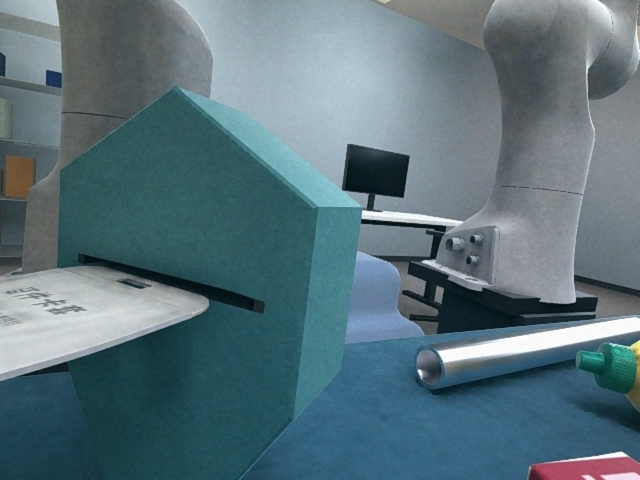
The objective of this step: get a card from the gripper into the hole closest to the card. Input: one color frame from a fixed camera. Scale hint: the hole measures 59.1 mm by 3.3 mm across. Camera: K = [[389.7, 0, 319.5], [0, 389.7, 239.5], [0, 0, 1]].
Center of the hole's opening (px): (159, 278)
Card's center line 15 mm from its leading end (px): (86, 295)
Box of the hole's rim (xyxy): [84, 256, 254, 307]
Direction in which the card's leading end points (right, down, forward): [0.56, -0.13, 0.82]
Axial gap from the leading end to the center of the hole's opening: 3.8 mm
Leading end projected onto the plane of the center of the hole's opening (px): (160, 278)
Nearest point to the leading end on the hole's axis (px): (148, 281)
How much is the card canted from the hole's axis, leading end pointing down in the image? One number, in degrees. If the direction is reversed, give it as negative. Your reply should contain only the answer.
-1.2
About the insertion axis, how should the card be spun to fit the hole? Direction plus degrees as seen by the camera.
CW 3.9°
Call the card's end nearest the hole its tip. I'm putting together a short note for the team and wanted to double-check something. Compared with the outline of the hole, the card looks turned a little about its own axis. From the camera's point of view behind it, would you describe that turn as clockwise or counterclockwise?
Counterclockwise
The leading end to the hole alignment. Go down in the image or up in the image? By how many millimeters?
0.1 mm down
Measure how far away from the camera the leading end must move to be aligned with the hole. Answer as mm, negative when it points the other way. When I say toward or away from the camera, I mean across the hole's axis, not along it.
0.2
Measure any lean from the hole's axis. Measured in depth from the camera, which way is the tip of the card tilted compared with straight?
Toward the camera
